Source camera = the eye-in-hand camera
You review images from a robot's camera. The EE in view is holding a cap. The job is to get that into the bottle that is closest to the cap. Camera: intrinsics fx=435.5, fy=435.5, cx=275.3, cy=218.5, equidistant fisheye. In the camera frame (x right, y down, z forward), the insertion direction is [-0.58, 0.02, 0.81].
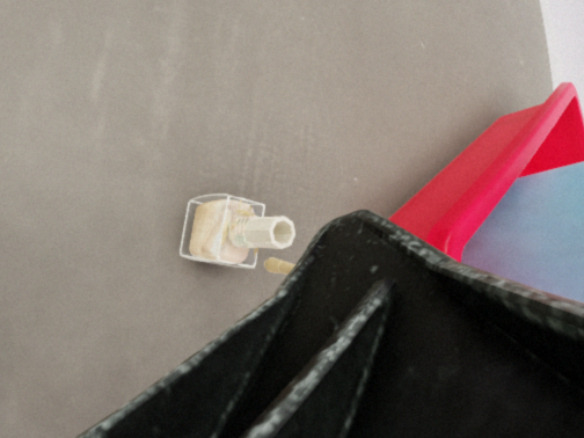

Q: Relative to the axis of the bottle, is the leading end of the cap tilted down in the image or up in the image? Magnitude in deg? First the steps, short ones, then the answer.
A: Leading end at [266, 263]
10 mm back along its center line: [283, 267]
If it were straight, that would be at [286, 266]
The difference has a component of 1.6 px down in the image
At about 3.47 px/mm, that's 1.6 / 3.47 = 0.5 mm
Its tail end leans asin(0.5 / 10) = 3° that way, so its leading end points up in the image
So: 3° up

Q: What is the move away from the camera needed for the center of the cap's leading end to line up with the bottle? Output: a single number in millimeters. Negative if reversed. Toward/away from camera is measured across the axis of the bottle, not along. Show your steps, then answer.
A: Leading end at [266, 263], bottle at [282, 232]
Gap along the axis ≈ 9.2 mm
Pushed straight in, it lands at [250, 261]
Its miss has a component of 30.5 px toward the camera
Scale that way ≈ 2.48 px/mm
Offset = 30.5 / 2.48 = 12.3 mm
So: 12.3

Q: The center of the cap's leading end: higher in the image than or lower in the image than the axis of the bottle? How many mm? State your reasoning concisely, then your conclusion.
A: Leading end at [266, 263], bottle at [282, 232]
Gap along the axis ≈ 9.2 mm
Pushed straight in, it lands at [250, 261]
Its miss has a component of 31.1 px down in the image
Scale that way ≈ 3.01 px/mm
Offset = 31.1 / 3.01 = 10.3 mm
So: 10.3 mm lower
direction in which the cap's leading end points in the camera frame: [-0.51, -0.02, 0.86]
